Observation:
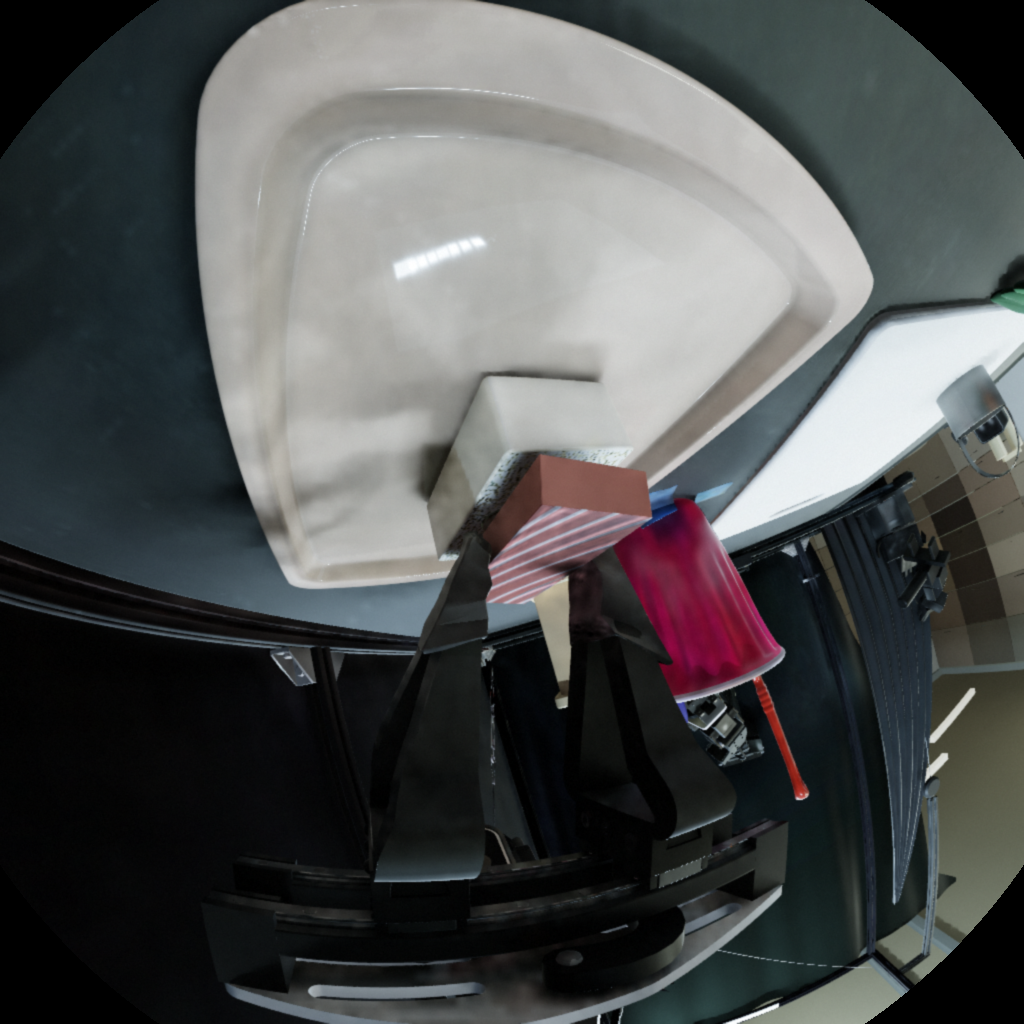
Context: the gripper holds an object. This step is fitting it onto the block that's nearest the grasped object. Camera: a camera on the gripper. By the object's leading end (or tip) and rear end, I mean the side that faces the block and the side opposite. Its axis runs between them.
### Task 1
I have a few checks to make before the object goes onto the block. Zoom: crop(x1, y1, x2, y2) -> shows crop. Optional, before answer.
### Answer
crop(250, 270, 690, 710)
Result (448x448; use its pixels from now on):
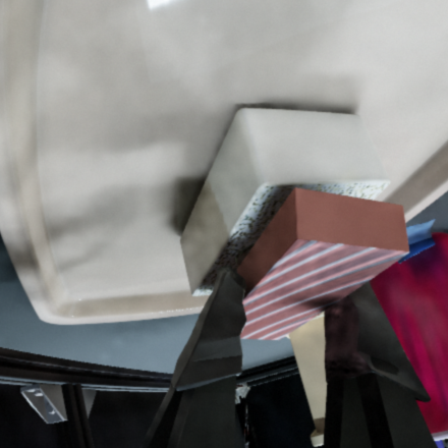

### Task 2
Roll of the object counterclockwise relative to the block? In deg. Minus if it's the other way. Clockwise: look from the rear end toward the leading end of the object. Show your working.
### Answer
Across its leading end, its midline runs from (239, 264) to (325, 272)
Matched to the block, that would run from (240, 263) to (323, 273)
So it's rolled about 4° counterclockwise
Final answer: +4

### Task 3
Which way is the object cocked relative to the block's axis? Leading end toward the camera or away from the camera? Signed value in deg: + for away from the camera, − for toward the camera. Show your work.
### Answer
Leading end at (283, 268)
10 mm back along its center line: (285, 304)
If it were straight, that would be at (294, 303)
The difference has a component of 0.7 px toward the camera
At about 0.81 px/mm, that's 0.7 / 0.81 = 0.9 mm
Its rear end leans asin(0.9 / 10) = 5° that way, so its leading end points away from the camera
Final answer: +5

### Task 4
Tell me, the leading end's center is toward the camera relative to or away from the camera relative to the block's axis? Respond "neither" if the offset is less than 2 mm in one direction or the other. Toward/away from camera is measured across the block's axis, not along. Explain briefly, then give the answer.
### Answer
Leading end at (283, 268), block at (276, 251)
Gap along the axis ≈ 7.9 mm
Pushed straight on, it lands at (275, 242)
Its miss has a component of 9.3 px toward the camera
Scale that way ≈ 1.21 px/mm
Offset = 9.3 / 1.21 = 7.7 mm
Final answer: Toward

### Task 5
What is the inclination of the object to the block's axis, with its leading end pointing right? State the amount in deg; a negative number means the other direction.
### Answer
+13

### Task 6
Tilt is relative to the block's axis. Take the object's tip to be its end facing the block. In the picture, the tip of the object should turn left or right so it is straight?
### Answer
left
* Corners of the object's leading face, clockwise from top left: (294, 186), (404, 205), (278, 311), (210, 306)
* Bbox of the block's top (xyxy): [188, 184, 396, 300]
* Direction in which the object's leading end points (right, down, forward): [-0.03, -0.91, 0.42]
